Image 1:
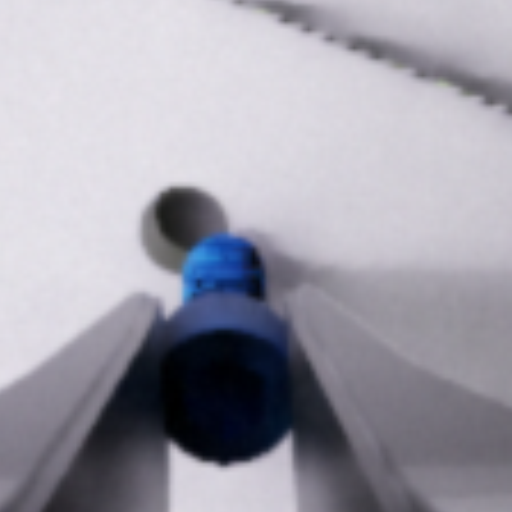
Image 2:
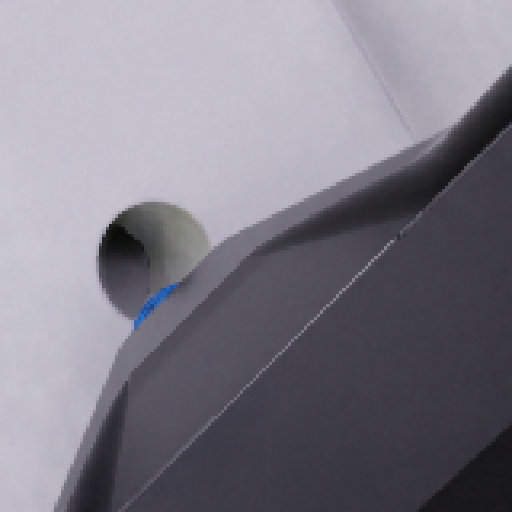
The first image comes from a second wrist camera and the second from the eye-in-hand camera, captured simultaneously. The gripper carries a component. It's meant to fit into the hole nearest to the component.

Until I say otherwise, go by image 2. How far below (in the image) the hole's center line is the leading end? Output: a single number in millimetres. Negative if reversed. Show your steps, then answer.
Leading end at (183,335), hole at (158,263)
Gap along the axis ≈ 1.9 mm
Pushed straight in, it lands at (174,336)
Its miss has a component of 75.0 px toward the bottom of the picture
Scale that way ≈ 13.54 px/mm
Offset = 75.0 / 13.54 = 5.5 mm
Final answer: +5.5

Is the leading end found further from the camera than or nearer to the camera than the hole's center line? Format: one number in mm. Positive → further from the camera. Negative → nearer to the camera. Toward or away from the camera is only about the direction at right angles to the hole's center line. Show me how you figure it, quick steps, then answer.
Leading end at (183,335), hole at (158,263)
Gap along the axis ≈ 1.9 mm
Pushed straight in, it lands at (174,336)
Its miss has a component of 3.6 px further from the camera
Scale that way ≈ 12.6 px/mm
Offset = 3.6 / 12.6 = 0.3 mm
Final answer: +0.3

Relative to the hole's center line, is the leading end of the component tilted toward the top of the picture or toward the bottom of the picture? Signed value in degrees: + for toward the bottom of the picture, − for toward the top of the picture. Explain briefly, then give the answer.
Leading end at (183,335)
10 mm back along its center line: (224,357)
If it were straight, that would be at (235,329)
The difference has a component of 25.9 px toward the bottom of the picture
At about 14.48 px/mm, that's 25.9 / 14.48 = 1.8 mm
Its tail end leans asin(1.8 / 10) = 10° that way, so its leading end points toward the top of the picture
Final answer: -10
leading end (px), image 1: (224,269)
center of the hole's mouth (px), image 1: (184,230)
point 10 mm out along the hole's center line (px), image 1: (175,247)
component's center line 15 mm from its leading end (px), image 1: (223,331)
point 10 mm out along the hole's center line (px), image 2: (207,253)
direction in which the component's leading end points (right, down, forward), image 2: [-0.23, -0.05, 0.97]
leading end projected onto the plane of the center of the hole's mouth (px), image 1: (225,266)

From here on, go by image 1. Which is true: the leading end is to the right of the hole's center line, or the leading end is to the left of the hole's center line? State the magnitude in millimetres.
4.2 mm right

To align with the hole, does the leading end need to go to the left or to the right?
left
